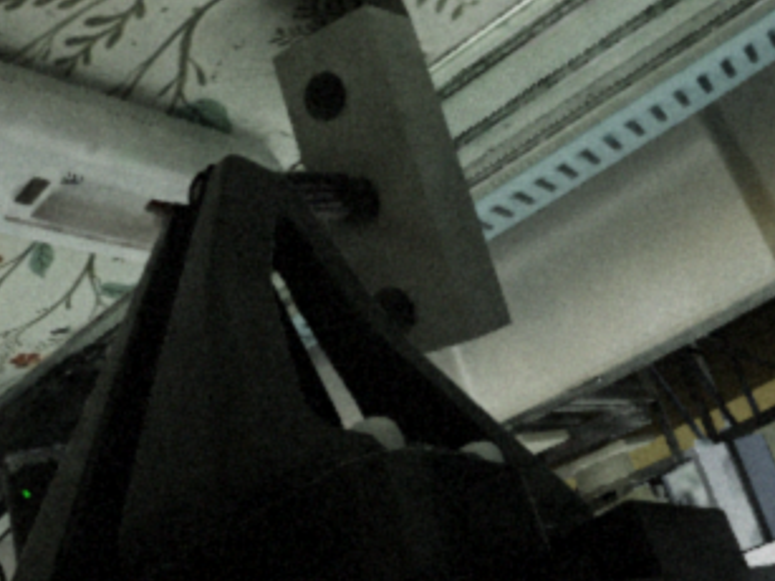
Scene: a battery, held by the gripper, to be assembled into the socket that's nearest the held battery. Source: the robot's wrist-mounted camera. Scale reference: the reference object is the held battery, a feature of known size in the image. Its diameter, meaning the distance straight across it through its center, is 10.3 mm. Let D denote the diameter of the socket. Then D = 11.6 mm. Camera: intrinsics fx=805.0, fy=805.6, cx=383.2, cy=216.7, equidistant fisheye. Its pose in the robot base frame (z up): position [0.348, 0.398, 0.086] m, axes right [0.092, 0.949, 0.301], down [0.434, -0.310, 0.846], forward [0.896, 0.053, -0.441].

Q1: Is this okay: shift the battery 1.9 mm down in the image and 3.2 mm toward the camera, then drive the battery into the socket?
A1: No. Tilt the battery's rear end 3° away from the camera, pivoting on its leading end. Then make that move, and push it straight in.
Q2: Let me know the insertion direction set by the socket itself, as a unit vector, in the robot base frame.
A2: [0.79, 0.55, -0.26]
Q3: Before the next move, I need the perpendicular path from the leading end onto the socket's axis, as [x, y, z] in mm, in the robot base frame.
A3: [-0.4, 2.0, 3.1]
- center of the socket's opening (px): (357, 202)
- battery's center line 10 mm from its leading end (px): (312, 195)
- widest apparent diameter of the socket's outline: 53 px
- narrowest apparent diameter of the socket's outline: 44 px
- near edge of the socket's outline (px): (379, 201)
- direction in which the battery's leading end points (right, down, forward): [0.47, -0.04, 0.88]
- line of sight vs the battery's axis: 31°
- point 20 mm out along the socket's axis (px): (302, 205)
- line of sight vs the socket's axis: 33°
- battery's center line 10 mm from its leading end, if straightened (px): (310, 195)
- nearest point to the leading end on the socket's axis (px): (350, 203)
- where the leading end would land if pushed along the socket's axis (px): (344, 194)
